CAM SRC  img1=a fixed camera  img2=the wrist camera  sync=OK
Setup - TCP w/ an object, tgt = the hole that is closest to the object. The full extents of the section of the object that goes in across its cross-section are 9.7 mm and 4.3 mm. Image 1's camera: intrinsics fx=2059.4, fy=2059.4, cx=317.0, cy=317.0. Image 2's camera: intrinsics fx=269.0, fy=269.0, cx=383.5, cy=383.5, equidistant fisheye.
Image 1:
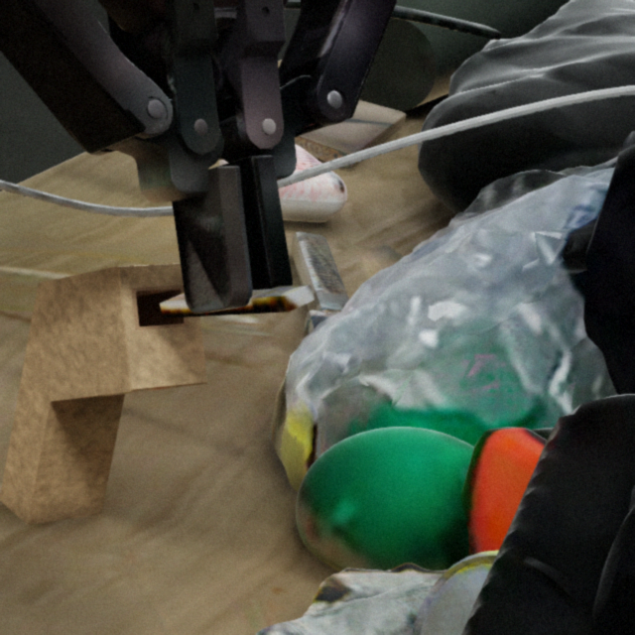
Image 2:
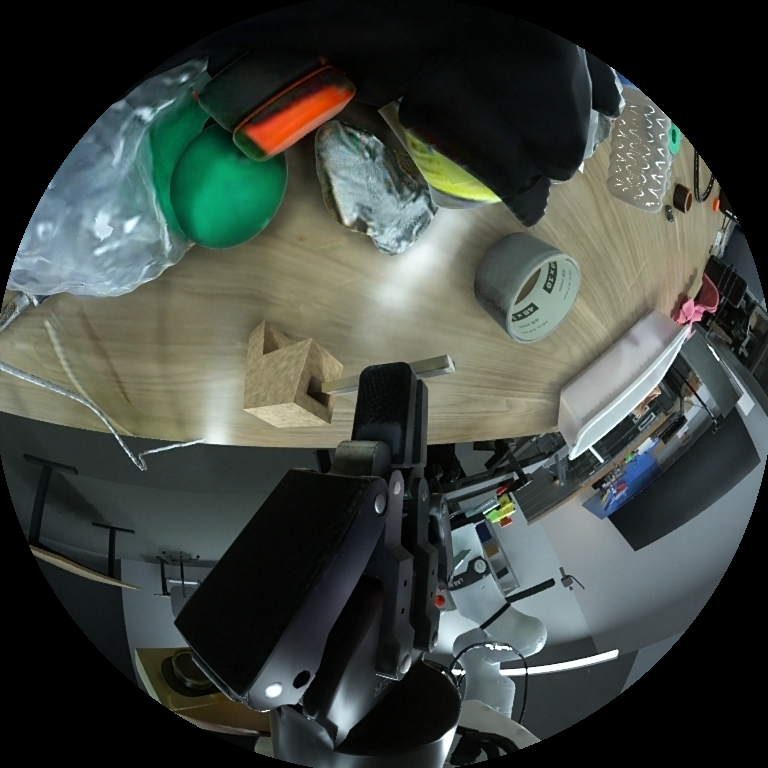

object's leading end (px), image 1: (172,305)
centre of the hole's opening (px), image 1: (160,307)
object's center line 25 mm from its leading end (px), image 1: (226,301)
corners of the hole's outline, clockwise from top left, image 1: (135,291), (180,288), (184,323), (139,326)
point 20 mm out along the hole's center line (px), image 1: (202,299)
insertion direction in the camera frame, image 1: [-0.63, 0.10, 0.77]
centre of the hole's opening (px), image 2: (319,391)
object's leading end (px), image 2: (328,390)
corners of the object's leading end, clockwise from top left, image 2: (321,383), (334,387), (334,396), (321,392)
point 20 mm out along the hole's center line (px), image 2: (353,386)
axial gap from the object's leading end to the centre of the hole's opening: 6 mm
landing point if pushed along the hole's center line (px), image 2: (319,391)
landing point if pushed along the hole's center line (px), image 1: (160,307)
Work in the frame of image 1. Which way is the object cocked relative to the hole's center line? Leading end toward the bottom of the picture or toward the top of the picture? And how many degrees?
4 degrees up
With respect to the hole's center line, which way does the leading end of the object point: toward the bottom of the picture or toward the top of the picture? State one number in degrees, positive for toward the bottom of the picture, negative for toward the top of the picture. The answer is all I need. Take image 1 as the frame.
-4
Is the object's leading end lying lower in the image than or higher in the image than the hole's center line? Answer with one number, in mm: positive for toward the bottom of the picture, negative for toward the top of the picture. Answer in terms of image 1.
0
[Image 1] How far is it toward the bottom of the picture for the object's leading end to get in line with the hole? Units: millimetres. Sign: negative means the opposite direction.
0
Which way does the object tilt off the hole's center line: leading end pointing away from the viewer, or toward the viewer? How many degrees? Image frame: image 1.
2 degrees away
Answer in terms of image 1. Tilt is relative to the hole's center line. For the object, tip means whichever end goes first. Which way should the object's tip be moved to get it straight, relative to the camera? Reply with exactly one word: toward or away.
toward
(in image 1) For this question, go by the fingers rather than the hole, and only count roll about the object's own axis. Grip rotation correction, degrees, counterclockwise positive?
-12°
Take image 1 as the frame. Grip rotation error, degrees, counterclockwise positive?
+12°
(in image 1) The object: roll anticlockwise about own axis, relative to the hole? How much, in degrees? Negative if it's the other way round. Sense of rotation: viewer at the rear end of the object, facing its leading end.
16
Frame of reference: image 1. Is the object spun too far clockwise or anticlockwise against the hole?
anticlockwise
